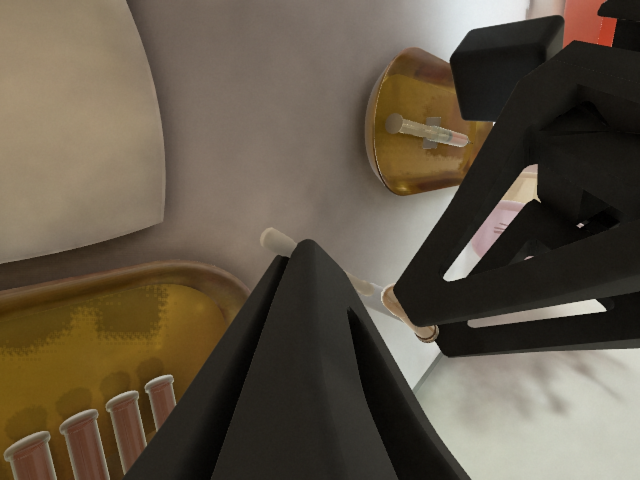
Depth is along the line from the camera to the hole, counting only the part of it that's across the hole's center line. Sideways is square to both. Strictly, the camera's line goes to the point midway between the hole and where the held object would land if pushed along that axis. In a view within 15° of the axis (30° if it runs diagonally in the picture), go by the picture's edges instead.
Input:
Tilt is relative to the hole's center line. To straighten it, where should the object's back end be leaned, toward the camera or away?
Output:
It should be leaned away from the camera.
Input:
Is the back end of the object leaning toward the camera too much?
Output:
Yes
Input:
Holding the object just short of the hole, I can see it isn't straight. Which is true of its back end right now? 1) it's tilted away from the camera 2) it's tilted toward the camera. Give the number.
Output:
2
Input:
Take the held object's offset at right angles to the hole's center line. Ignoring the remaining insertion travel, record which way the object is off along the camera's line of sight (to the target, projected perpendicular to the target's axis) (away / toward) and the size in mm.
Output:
Away, 2 mm
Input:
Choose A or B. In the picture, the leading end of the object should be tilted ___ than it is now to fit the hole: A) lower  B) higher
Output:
A
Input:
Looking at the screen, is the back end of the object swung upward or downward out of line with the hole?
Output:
downward
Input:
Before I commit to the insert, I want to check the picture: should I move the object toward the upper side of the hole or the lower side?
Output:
Move it toward the upper side in the picture.
